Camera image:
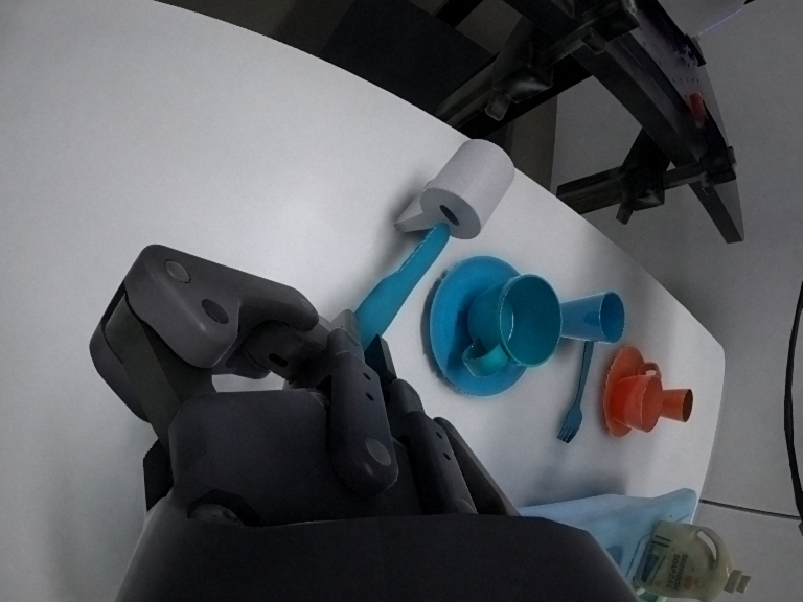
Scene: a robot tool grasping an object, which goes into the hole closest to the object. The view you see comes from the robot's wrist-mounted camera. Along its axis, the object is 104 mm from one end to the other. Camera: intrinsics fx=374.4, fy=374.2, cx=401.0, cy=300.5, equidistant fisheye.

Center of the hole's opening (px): [449, 215]
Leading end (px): [447, 225]
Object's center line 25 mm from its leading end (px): [425, 254]
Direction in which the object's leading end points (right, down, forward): [0.51, -0.69, 0.50]
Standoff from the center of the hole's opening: 2.1 mm
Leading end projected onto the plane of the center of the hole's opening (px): [449, 223]

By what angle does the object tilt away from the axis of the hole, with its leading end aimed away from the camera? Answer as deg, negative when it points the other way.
11

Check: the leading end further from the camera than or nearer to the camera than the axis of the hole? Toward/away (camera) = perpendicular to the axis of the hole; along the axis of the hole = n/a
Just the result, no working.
Further

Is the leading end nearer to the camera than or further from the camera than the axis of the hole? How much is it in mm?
6.5 mm further
